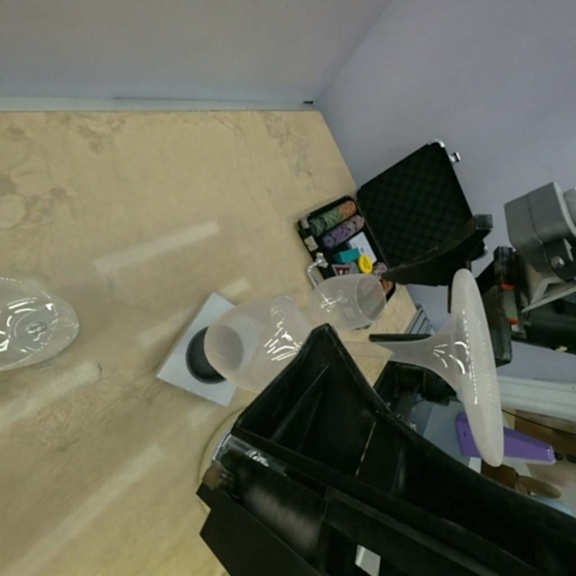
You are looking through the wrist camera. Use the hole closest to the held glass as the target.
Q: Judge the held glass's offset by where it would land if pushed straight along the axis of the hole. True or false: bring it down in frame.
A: True
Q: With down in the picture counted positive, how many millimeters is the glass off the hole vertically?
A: -16.1 mm
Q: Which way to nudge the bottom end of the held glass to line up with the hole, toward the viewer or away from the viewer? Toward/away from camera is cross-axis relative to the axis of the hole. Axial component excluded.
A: away
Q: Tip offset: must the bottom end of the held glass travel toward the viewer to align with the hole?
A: no
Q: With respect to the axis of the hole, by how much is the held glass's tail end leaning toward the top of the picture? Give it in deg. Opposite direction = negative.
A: 0
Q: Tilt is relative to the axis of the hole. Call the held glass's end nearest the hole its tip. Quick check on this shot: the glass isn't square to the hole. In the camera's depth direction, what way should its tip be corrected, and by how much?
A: Away from the camera, 9°
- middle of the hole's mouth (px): (216, 353)
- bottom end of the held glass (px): (233, 341)
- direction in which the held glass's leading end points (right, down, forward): [-0.69, 0.15, 0.71]
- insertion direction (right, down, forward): [-0.56, 0.19, 0.81]
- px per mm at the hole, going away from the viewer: 0.7
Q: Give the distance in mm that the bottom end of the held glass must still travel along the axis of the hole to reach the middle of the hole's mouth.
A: Hard to tell at this size: roughly 80 to 114 mm. A closer look would settle it.
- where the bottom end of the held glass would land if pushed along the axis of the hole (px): (209, 340)
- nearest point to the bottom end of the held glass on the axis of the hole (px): (242, 358)
